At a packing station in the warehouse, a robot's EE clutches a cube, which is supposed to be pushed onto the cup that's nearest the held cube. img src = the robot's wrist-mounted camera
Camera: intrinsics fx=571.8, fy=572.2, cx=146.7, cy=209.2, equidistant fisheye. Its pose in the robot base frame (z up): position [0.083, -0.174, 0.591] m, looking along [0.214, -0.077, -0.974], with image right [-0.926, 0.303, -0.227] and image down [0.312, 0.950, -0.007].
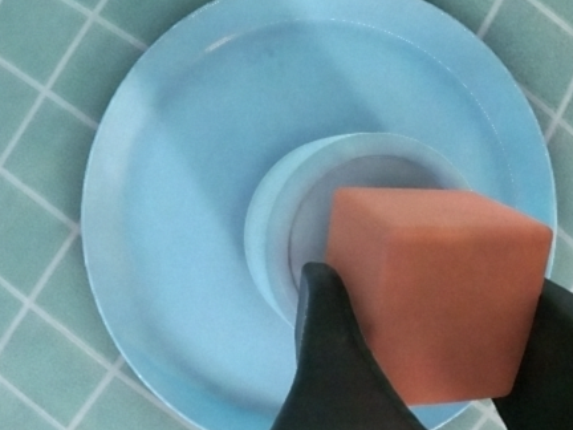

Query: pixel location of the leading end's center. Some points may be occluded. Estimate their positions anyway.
[397, 264]
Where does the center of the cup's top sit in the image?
[380, 249]
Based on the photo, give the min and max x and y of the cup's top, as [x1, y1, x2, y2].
[266, 134, 485, 361]
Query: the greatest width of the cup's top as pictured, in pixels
230
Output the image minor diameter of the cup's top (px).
218
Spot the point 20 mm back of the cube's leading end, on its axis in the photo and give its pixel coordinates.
[431, 298]
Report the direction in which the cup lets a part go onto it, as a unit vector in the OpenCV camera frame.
[0.23, 0.01, 0.97]
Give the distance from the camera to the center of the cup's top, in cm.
14.0 cm
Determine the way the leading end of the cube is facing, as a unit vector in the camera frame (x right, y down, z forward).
[0.06, -0.24, 0.97]
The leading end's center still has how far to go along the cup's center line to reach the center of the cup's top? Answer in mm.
Unclear from nearly end-on: about 0 to 15 mm. A side view would help.
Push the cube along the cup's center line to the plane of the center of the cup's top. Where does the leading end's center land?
[389, 261]
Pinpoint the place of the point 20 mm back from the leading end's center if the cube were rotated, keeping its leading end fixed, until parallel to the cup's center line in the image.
[418, 273]
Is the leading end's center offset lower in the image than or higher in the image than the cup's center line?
Lower
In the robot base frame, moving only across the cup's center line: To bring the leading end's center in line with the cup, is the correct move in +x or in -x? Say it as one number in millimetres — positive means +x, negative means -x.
1
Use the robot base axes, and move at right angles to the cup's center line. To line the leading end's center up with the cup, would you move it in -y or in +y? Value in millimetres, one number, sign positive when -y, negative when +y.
3
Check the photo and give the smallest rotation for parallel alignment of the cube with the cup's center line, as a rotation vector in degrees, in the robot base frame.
[16, 4, 0]
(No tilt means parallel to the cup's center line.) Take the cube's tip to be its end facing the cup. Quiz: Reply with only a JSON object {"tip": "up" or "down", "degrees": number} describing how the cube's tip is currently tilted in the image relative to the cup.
{"tip": "up", "degrees": 14}
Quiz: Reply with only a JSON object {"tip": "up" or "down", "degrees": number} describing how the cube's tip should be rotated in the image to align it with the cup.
{"tip": "down", "degrees": 14}
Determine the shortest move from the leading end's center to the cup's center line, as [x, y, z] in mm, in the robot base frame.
[1.4, -3.4, 0.0]
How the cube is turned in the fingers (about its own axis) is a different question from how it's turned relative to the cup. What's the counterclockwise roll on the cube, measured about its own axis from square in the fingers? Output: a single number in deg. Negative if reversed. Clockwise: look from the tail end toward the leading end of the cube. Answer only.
-5
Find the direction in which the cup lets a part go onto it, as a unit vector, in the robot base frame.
[0.00, 0.00, -1.00]
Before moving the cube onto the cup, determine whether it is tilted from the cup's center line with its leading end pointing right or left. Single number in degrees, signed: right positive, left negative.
-9
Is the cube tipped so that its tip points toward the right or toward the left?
Its tip points toward the left.
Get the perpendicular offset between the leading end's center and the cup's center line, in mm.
4
